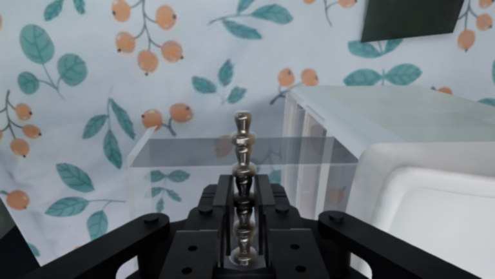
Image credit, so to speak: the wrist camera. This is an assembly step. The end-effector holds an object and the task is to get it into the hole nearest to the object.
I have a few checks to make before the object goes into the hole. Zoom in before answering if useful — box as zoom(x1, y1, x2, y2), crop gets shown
zoom(190, 159, 310, 279)
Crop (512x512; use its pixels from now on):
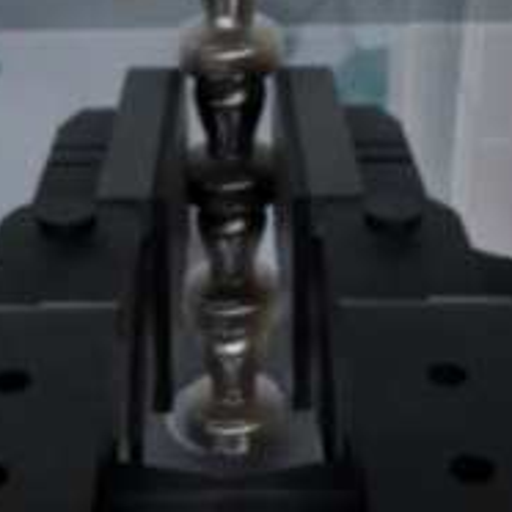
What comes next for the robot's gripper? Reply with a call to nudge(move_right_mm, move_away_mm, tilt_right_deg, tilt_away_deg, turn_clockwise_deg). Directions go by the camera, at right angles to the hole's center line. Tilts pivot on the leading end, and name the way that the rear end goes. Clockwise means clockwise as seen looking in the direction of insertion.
nudge(-1.5, 5.2, 0, -5, 0)
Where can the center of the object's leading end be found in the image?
[234, 432]
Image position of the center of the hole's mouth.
[221, 415]
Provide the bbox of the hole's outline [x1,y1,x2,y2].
[172, 382, 271, 450]
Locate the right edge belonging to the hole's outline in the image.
[272, 414]
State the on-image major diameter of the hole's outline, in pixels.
100 px
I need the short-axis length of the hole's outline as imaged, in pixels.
68 px
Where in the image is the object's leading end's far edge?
[233, 403]
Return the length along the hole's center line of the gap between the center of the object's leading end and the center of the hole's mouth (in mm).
2 mm
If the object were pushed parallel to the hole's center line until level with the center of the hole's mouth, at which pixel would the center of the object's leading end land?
[234, 444]
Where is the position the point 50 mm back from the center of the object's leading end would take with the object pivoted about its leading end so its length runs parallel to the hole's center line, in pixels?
[230, 61]
